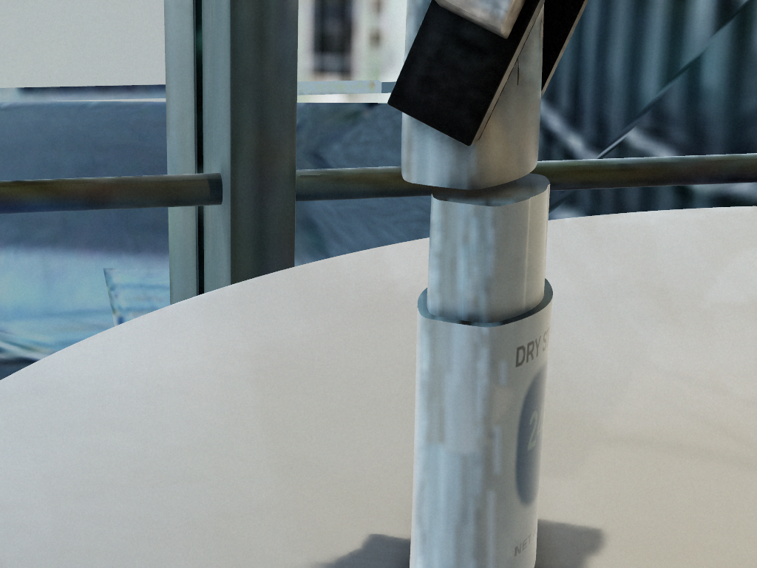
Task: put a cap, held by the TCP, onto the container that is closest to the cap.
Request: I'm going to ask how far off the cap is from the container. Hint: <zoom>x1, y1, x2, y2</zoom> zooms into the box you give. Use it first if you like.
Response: <zoom>360, 60, 680, 380</zoom>
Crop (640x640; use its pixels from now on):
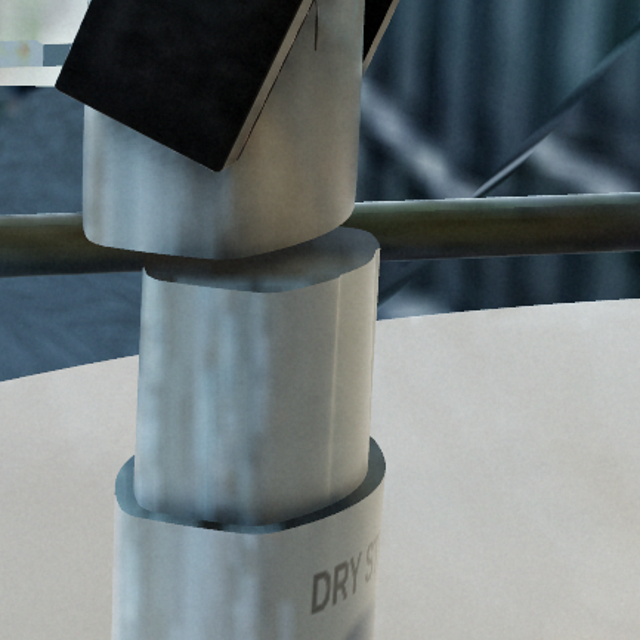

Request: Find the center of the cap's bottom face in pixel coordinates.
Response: (221,211)

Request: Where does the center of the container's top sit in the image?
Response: (263,250)

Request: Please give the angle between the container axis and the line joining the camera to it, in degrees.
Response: 77.0 degrees

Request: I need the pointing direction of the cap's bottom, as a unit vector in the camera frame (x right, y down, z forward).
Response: [-0.02, 0.95, 0.32]

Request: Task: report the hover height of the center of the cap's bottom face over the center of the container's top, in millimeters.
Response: 2.3 mm

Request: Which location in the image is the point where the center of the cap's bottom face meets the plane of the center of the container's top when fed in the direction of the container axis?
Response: (220,230)

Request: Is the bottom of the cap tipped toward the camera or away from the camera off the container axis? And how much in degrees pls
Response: away, 1.2 degrees

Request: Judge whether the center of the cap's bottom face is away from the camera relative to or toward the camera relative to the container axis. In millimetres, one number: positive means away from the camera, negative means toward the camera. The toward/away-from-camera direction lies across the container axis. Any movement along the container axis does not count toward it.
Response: 9.6

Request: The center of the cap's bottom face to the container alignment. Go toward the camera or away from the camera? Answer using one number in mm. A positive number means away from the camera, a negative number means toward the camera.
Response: -9.6

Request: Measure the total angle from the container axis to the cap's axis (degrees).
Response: 1.2 degrees
